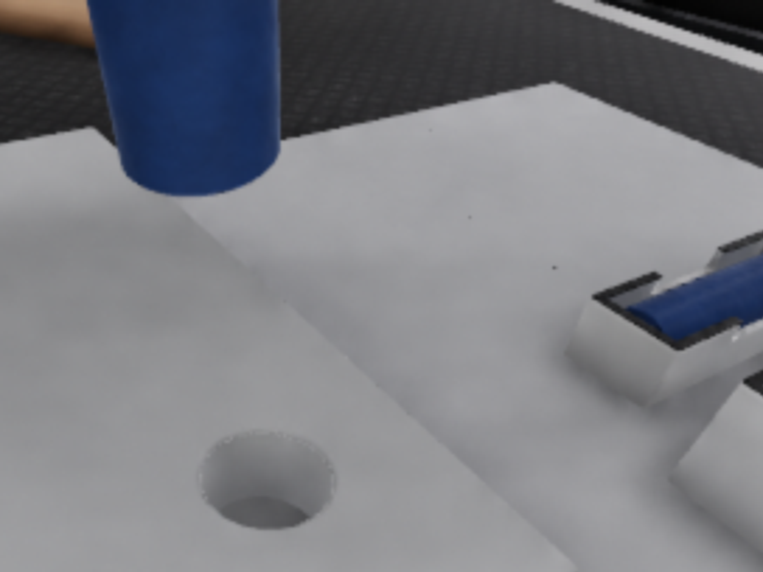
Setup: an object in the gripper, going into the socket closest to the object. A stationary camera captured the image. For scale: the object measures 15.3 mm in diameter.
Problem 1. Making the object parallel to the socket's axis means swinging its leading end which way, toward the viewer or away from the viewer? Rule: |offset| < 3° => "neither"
Toward
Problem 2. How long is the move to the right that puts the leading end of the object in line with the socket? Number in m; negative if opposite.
0.008
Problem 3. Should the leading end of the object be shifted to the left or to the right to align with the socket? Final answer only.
Right
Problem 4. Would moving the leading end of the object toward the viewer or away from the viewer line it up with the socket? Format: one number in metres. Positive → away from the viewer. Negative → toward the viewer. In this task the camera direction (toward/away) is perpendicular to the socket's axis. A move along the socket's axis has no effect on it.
-0.008
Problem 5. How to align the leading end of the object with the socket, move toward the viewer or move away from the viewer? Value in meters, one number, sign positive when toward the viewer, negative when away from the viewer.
0.008
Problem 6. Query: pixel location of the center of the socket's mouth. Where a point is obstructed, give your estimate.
[266, 474]
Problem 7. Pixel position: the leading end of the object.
[200, 156]
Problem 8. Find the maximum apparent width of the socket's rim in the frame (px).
135 px
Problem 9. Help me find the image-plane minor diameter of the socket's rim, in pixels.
97 px
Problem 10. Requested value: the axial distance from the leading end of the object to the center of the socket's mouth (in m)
0.035 m
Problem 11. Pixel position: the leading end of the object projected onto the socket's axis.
[288, 199]
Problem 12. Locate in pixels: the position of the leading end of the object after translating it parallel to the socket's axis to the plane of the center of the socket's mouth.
[206, 429]
